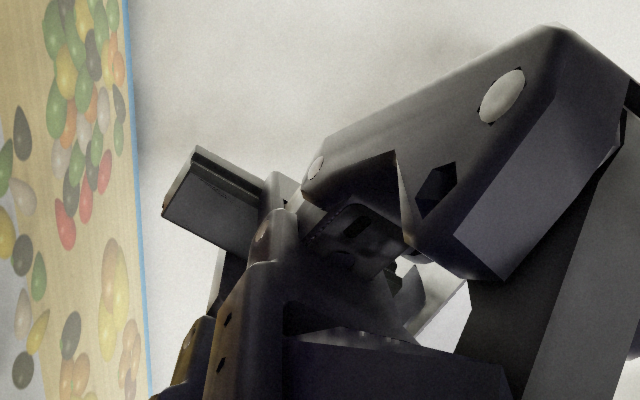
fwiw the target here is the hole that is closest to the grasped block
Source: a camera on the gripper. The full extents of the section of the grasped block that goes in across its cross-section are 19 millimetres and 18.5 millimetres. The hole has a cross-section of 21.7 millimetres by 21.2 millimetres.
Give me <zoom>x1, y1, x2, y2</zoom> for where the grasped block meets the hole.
<zoom>160, 110, 450, 400</zoom>
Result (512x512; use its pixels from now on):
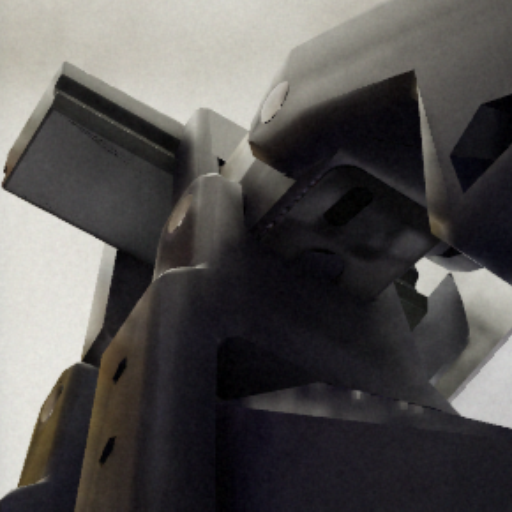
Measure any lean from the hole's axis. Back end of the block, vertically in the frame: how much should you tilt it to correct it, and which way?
3.5°, up
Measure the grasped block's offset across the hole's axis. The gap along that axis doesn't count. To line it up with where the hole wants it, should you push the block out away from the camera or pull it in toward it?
Pull in
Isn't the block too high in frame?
Yes
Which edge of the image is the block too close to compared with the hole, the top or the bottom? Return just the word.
top
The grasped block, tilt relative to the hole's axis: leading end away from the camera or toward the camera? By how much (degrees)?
Away, 8.5°
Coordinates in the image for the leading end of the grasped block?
(389, 314)
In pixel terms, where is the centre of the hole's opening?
(421, 349)
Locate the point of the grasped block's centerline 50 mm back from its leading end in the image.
(136, 184)
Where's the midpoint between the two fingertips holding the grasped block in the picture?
(203, 202)
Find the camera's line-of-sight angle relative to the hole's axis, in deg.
64.9°
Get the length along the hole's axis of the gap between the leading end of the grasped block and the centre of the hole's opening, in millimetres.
4 mm
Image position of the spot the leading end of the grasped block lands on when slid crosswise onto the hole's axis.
(402, 337)
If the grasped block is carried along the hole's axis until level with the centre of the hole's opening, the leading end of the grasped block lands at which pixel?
(407, 325)
